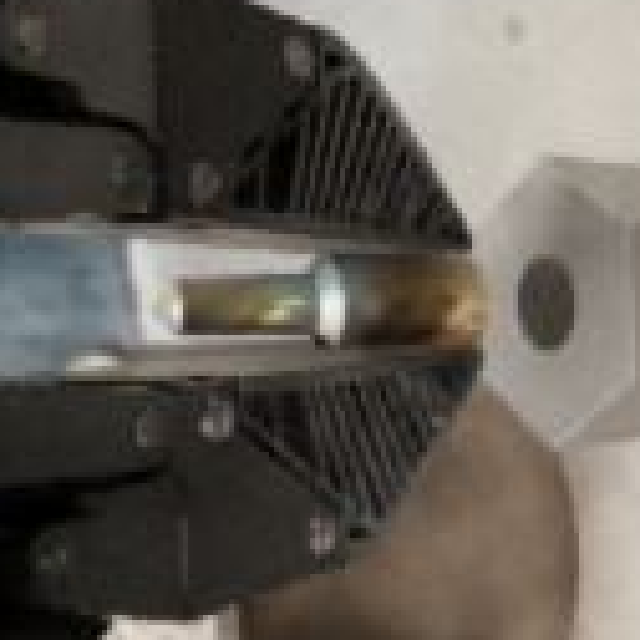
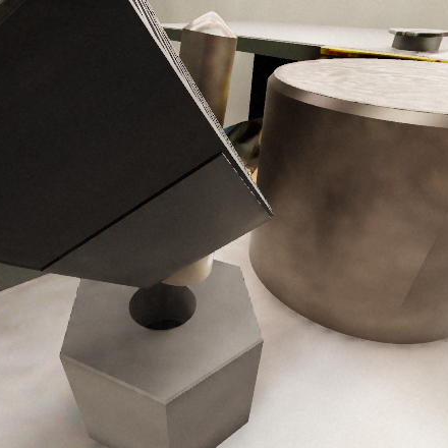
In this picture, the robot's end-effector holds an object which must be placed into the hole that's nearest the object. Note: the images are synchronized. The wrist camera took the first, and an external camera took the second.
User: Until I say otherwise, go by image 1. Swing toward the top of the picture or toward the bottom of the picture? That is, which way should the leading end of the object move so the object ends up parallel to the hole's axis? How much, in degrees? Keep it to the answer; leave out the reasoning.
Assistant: 1° down

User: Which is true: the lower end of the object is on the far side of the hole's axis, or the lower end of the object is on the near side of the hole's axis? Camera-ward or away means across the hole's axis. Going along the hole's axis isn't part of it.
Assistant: far side

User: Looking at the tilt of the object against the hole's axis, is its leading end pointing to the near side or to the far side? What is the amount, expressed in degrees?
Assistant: 8° to the near side

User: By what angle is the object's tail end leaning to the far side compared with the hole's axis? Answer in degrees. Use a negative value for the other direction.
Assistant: 8

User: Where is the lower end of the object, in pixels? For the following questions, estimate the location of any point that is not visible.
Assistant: (465, 300)

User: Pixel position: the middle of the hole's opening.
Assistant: (545, 303)

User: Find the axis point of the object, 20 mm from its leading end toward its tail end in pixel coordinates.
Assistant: (336, 303)

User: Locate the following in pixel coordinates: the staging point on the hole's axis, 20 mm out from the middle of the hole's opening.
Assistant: (436, 305)

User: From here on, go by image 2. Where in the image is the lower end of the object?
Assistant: (176, 262)

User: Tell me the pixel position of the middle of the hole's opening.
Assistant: (162, 303)

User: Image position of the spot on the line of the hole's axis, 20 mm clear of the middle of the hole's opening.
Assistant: (157, 232)

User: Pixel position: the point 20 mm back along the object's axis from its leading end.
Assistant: (189, 173)

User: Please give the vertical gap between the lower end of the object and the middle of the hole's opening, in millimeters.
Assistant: 12.7

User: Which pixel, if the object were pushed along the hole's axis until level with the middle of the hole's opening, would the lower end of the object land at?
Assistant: (177, 304)

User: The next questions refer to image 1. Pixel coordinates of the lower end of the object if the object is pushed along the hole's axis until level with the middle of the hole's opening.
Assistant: (532, 300)
